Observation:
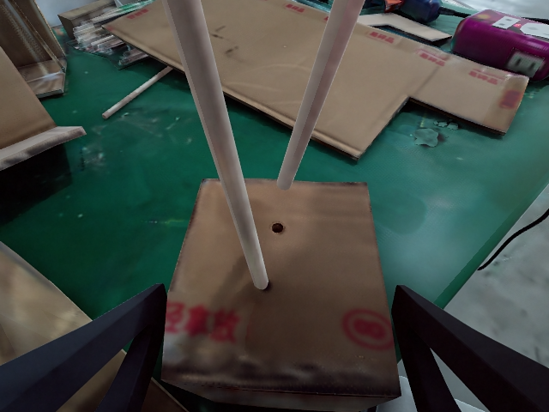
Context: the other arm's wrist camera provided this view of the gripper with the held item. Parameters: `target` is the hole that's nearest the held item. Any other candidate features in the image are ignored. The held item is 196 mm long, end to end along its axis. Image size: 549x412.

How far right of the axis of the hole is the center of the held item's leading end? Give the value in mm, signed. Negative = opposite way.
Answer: 2

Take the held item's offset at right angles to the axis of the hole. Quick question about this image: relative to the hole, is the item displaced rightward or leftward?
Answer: It's displaced rightward.

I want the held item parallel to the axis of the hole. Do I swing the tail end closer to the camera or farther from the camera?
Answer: farther

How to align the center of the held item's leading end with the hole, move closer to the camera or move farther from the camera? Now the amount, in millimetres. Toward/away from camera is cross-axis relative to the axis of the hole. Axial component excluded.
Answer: 1 mm closer

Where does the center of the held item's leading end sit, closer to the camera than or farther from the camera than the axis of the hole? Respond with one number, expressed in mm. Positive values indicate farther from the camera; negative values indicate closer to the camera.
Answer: 1

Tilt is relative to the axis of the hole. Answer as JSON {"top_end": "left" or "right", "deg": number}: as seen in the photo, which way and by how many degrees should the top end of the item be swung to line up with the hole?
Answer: {"top_end": "left", "deg": 11}

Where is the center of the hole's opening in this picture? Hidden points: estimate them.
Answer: (277, 228)

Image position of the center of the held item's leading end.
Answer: (283, 185)

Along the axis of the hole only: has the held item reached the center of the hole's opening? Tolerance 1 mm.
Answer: no

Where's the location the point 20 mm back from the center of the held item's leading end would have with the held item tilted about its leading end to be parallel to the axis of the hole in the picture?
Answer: (283, 134)

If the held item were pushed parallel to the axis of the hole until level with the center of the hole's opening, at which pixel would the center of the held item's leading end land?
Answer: (283, 226)
